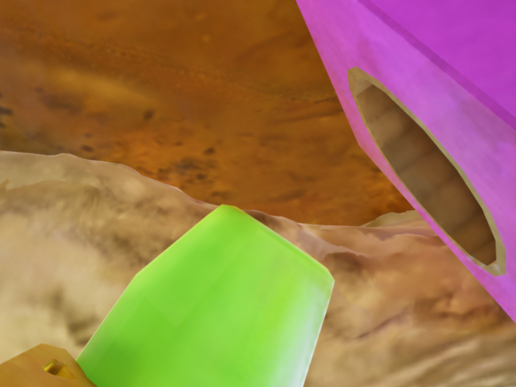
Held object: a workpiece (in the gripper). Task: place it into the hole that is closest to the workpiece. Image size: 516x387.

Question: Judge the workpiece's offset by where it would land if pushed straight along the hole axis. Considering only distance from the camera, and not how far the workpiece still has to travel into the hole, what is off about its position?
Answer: It is too close to the camera

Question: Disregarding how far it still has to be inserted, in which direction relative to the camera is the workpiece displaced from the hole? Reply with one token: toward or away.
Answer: toward

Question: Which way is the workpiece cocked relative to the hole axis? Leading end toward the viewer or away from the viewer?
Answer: away

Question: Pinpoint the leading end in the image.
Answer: [281, 237]

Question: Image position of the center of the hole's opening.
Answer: [420, 172]

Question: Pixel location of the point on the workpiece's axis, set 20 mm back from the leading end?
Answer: [218, 332]

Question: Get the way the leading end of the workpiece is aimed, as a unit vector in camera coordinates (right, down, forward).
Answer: [0.56, -0.83, 0.04]

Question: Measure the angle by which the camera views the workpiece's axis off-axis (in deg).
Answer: 89

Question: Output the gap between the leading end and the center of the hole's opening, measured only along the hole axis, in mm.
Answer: 26.4

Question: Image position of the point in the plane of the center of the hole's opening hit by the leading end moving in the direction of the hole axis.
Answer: [407, 150]

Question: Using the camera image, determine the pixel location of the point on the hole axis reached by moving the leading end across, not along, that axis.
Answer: [296, 257]
